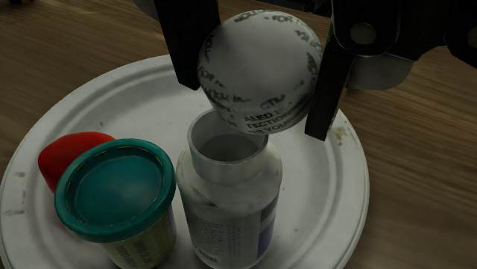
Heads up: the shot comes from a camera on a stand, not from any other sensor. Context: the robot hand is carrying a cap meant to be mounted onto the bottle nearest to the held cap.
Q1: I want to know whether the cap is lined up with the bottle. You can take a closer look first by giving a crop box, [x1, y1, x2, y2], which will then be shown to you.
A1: [130, 0, 360, 230]
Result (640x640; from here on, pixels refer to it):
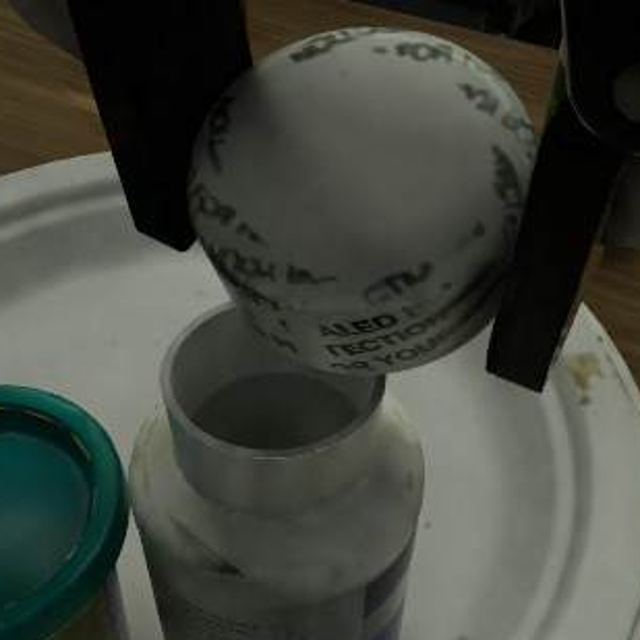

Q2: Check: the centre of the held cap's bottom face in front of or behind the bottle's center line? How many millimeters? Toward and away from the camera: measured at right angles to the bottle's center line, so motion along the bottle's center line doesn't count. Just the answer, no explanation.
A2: behind, 6.5 mm

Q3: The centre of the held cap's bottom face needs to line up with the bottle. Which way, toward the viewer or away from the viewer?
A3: toward

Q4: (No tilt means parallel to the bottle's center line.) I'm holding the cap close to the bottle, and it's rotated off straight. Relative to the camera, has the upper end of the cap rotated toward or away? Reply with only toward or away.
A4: toward

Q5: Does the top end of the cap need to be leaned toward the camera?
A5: No

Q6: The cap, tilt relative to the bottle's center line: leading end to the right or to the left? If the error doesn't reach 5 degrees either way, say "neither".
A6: right

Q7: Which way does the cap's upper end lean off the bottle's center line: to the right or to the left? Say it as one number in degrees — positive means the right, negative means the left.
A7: -7.8
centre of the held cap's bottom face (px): [371, 241]
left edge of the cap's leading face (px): [224, 249]
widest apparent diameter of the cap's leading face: 301 px
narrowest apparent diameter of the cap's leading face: 258 px
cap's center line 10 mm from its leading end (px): [364, 196]
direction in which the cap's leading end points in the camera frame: [0.14, 0.39, 0.91]
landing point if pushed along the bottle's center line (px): [364, 337]
